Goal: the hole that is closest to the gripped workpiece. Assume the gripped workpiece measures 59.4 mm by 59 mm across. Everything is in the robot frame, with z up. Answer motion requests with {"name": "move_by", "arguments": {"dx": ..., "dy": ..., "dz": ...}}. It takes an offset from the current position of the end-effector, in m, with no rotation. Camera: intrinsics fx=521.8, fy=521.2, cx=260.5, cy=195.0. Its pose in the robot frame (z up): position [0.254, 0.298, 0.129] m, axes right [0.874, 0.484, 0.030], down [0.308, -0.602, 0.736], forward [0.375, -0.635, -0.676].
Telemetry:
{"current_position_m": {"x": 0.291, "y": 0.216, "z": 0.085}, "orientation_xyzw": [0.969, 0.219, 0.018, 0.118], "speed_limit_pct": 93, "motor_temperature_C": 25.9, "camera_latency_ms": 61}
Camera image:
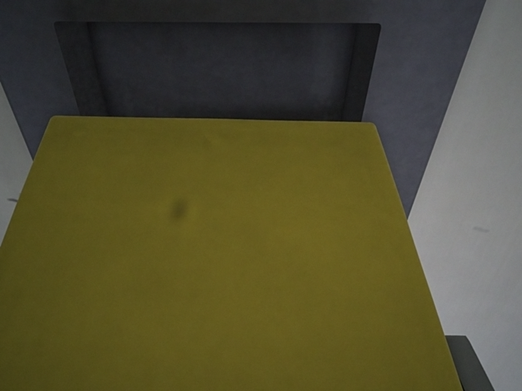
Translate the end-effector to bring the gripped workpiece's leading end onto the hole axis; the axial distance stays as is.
{"name": "move_by", "arguments": {"dx": -0.003, "dy": 0.009, "dz": 0.000}}
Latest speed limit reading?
93%
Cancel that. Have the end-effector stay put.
{"name": "move_by", "arguments": {"dx": 0.000, "dy": 0.000, "dz": 0.000}}
